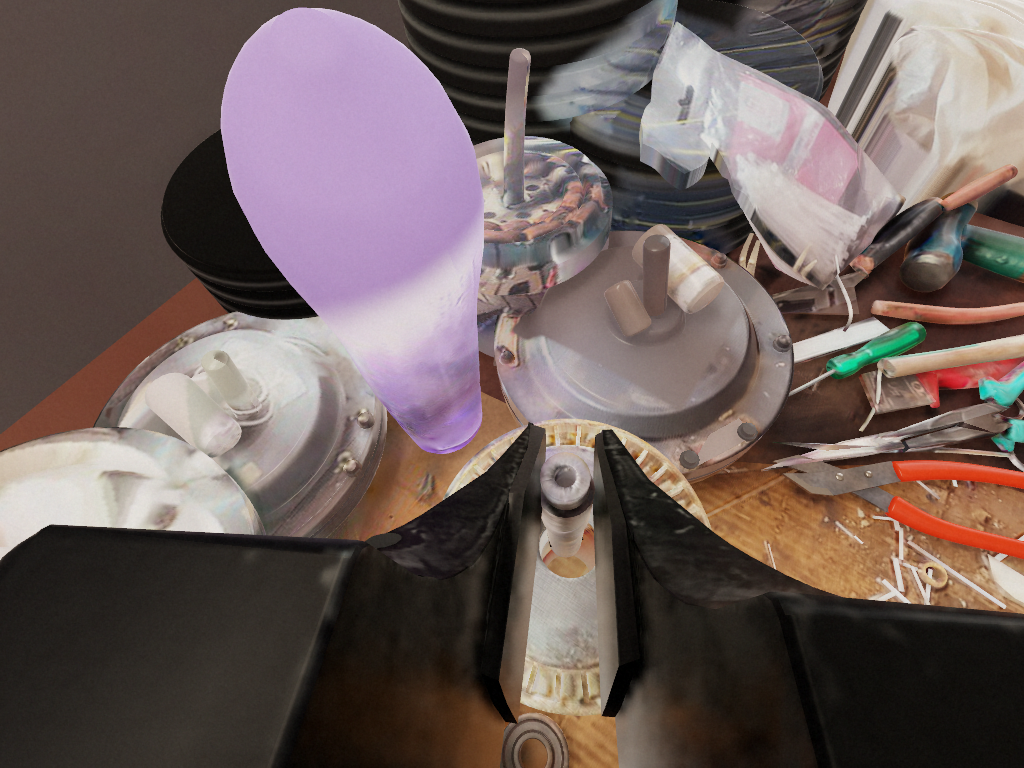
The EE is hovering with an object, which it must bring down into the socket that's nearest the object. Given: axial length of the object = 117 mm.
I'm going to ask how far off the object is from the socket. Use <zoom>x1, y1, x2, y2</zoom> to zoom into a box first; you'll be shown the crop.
<zoom>500, 480, 620, 600</zoom>
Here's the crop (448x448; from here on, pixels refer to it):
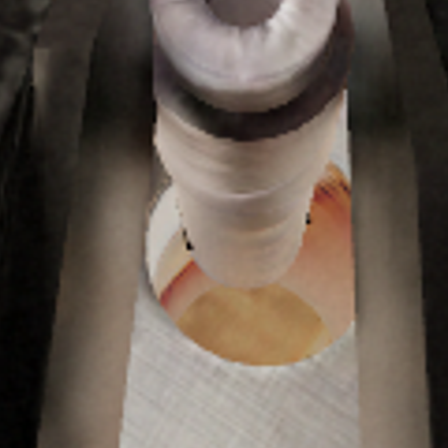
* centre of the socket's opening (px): (259, 246)
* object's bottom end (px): (243, 228)
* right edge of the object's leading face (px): (302, 226)
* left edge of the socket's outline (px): (144, 248)
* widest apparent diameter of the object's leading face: 123 px
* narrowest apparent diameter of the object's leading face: 116 px
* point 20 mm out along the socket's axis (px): (262, 205)
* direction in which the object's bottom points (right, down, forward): [0.10, 0.41, 0.91]
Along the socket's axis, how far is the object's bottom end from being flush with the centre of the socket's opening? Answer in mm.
Hard to tell from nearly end-on: roughly 0 to 24 mm. A look from the side would help.
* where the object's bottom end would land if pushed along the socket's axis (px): (243, 231)
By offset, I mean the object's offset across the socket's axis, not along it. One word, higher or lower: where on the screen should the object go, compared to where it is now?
lower
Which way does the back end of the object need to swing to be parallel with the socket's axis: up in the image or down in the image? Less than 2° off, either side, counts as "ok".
up
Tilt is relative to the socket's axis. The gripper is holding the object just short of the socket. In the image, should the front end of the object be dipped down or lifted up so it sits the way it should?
down
